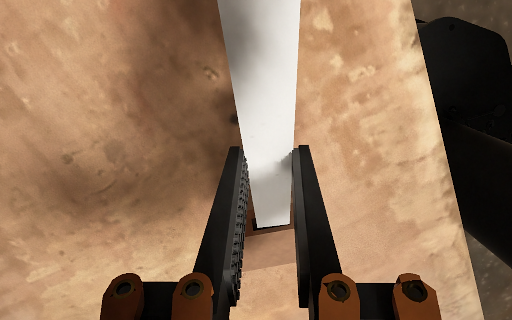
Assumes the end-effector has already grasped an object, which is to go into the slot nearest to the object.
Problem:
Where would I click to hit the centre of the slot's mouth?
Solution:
[270, 221]
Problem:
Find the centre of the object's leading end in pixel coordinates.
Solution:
[272, 221]
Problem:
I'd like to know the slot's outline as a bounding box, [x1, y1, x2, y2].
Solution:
[251, 212, 290, 231]
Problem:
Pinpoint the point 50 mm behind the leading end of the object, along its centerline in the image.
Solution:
[270, 187]
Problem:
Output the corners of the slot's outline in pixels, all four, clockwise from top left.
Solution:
[251, 218], [287, 212], [290, 224], [253, 231]
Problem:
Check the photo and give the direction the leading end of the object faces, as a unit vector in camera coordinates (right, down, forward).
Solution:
[0.07, 0.52, 0.85]
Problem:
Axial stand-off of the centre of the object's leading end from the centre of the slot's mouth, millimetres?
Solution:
3.9 mm
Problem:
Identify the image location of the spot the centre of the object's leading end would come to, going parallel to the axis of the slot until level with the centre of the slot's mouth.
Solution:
[273, 225]
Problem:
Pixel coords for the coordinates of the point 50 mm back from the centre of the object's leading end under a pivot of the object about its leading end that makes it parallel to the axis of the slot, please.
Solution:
[268, 169]
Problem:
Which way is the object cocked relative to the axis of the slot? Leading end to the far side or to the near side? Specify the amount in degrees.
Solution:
far side, 13°
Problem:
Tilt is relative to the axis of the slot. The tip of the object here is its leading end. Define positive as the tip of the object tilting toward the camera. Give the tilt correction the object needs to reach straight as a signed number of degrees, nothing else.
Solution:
13
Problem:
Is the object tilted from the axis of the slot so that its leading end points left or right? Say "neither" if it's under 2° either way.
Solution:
neither
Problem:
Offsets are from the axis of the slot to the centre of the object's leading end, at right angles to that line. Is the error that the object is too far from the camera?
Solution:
No
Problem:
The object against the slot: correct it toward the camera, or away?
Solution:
away
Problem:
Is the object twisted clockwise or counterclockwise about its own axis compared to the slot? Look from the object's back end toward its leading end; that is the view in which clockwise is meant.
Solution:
clockwise
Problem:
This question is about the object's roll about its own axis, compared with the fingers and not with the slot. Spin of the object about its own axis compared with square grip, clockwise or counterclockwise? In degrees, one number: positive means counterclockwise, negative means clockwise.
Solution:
7
